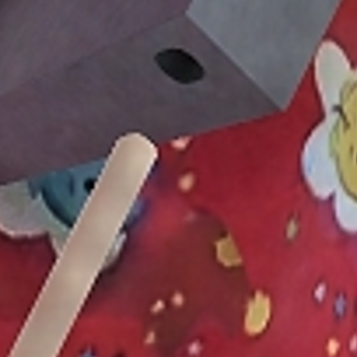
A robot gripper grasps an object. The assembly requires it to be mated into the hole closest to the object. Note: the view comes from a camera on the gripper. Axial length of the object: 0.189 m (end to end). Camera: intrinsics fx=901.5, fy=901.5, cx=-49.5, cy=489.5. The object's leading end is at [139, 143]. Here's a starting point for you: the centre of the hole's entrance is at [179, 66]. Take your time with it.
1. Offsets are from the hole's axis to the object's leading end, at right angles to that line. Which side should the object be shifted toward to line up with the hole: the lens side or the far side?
the lens side
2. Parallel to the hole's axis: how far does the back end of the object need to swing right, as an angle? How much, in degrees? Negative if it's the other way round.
0
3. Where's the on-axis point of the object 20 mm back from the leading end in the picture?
[66, 288]
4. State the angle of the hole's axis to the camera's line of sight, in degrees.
59°
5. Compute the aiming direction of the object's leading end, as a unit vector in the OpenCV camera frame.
[0.45, -0.89, 0.03]
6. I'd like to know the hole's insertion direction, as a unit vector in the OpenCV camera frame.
[0.45, -0.89, 0.05]
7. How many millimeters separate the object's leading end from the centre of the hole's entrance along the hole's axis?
9 mm
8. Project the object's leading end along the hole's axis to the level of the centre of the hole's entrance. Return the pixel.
[173, 76]
